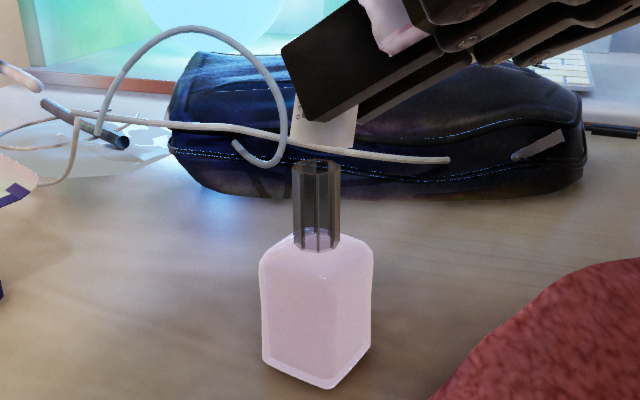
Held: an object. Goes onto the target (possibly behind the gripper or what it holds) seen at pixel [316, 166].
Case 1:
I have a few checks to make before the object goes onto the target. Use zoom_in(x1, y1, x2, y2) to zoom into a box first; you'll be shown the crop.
zoom_in(270, 110, 370, 210)
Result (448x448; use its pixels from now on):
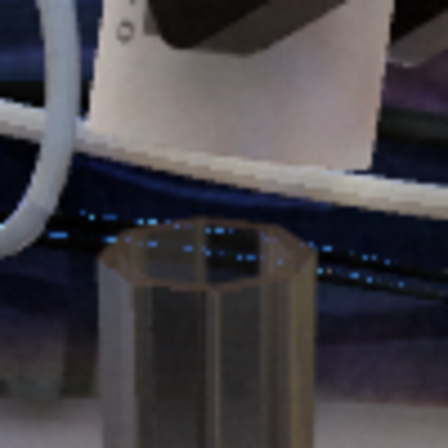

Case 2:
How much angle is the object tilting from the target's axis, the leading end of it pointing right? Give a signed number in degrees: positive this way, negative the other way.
-8

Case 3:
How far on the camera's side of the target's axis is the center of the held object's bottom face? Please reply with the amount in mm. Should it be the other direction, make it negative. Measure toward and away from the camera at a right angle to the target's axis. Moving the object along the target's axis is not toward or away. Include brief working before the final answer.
Leading end at (228, 149), target at (206, 253)
Gap along the axis ≈ 6.1 mm
Pushed straight on, it lands at (228, 240)
Its miss has a component of 12.4 px farther from the camera
Scale that way ≈ 5.67 px/mm
Offset = 12.4 / 5.67 = 2.2 mm
=> -2.2

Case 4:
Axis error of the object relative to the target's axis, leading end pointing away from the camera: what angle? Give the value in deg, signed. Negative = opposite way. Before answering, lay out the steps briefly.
If it were straight, the object would be seen about 71° from end-on
It's seen about 86° from end-on
Its top leans 86 - 71 = 15° farther from the camera, so its leading end points closer to the camera
=> -15
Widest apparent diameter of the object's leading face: 286 px
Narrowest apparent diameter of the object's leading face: 18 px
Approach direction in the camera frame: [0.00, 0.91, 0.41]
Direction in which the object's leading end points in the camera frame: [-0.14, 0.98, 0.15]
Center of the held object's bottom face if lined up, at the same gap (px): (206, 160)
